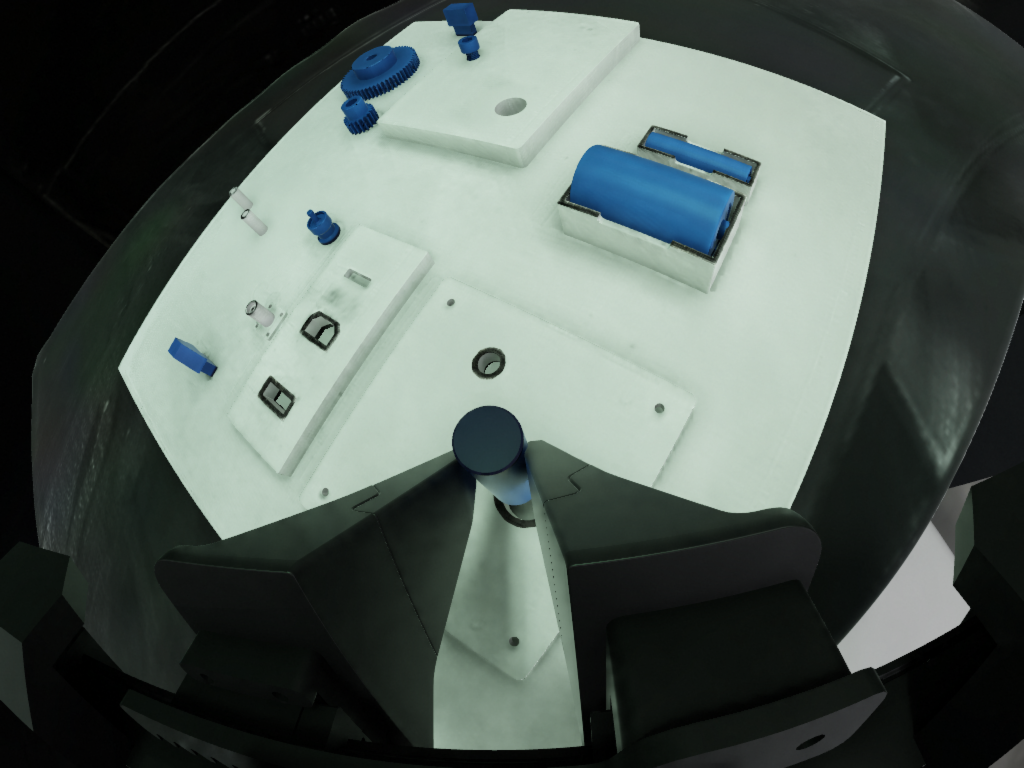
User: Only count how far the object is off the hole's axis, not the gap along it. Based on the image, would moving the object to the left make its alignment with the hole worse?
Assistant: Yes
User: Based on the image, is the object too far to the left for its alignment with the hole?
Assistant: Yes
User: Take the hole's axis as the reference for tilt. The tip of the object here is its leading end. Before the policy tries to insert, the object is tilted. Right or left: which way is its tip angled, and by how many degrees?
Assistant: Left, 6 degrees
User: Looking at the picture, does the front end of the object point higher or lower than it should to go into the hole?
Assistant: lower
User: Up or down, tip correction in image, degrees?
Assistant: Up 3°
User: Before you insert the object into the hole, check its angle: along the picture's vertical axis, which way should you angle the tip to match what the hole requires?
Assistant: Up
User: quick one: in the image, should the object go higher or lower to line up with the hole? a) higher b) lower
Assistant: b
